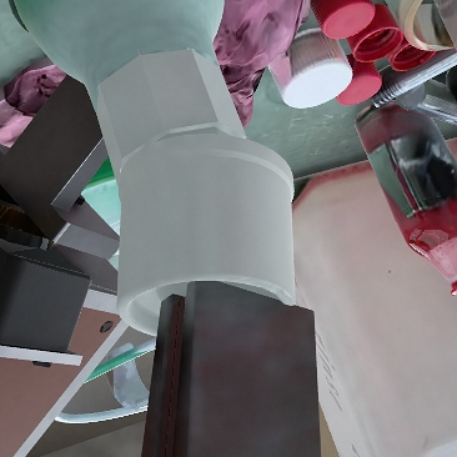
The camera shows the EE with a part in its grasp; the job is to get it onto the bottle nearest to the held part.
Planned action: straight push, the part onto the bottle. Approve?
Not yet. Tilt the part's rear end 16.6° right and 5.8° farther from the camera, pivoting on its leading end. Shift the part 3.3 mm left and 3.7 mm farther from the camera. Then guide it straight on.
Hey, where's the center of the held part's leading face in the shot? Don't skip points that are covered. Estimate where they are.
[206, 177]
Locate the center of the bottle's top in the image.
[182, 161]
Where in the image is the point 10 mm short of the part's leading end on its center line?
[206, 226]
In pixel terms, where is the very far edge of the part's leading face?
[217, 217]
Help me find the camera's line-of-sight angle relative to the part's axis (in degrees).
58.8
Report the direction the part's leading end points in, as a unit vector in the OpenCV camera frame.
[-0.04, -0.85, 0.52]
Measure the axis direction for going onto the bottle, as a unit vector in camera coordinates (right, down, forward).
[-0.33, -0.84, 0.43]
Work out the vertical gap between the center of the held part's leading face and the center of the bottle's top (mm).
6.6
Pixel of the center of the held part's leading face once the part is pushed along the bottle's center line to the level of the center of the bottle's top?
[196, 147]
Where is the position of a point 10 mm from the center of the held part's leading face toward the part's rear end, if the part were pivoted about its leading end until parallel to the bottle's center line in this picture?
[223, 225]
